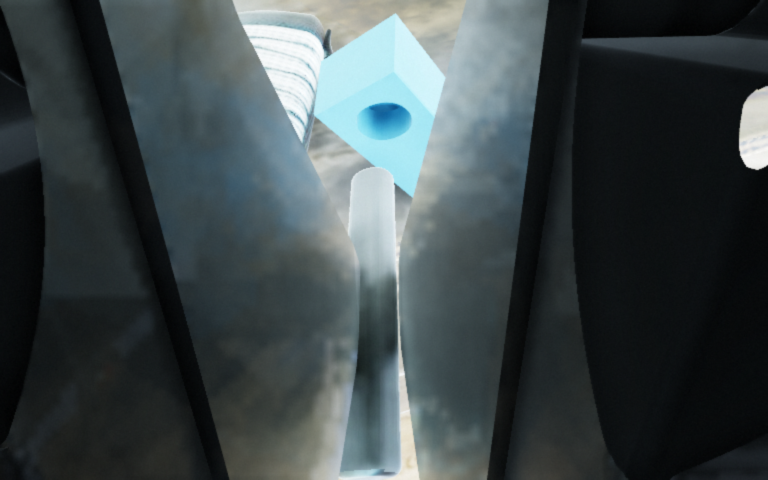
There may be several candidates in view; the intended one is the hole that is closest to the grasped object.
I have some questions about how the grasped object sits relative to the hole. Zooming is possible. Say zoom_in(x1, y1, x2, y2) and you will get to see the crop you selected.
zoom_in(230, 30, 510, 310)
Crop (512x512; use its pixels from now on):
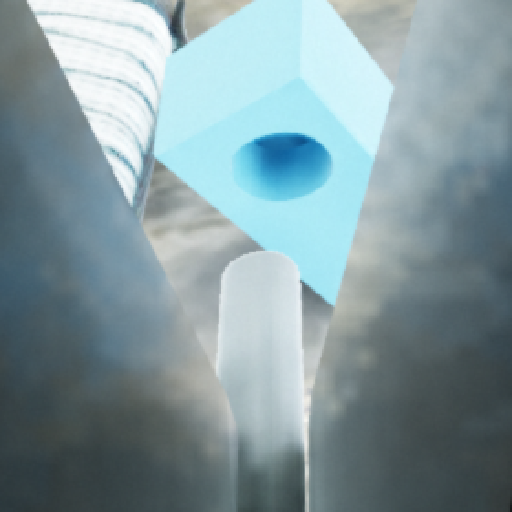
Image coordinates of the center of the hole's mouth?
[281, 168]
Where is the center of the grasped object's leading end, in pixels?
[261, 269]
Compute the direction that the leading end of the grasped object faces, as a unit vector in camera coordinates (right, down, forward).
[0.00, -0.84, 0.55]
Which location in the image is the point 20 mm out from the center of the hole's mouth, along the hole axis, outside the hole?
[277, 274]
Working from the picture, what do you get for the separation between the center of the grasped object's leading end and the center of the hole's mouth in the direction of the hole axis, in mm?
18.8
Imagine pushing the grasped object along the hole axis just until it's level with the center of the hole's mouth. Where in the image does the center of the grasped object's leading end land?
[266, 170]
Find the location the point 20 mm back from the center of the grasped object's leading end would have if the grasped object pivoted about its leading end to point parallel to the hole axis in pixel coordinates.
[254, 391]
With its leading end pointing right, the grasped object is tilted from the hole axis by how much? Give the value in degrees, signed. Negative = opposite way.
-2
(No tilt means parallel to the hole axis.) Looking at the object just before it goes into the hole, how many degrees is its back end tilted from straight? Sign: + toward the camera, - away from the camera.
+5°
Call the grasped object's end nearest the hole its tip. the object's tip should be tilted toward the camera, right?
yes
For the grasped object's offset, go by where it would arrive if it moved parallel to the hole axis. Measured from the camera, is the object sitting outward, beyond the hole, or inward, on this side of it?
Outward
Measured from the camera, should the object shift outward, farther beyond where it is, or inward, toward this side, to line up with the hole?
Inward
